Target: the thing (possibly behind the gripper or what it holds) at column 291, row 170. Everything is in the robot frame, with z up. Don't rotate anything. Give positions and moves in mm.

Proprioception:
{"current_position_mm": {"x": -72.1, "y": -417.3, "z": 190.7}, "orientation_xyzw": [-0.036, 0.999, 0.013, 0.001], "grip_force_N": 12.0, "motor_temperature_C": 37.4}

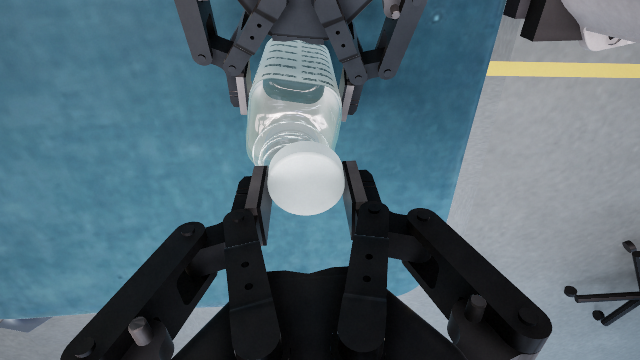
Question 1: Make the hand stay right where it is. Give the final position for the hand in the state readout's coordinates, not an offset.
{"x": -72.1, "y": -417.3, "z": 190.7}
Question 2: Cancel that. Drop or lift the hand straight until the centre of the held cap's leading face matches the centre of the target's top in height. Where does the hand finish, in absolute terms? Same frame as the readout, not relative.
{"x": -72.1, "y": -417.3, "z": 185.7}
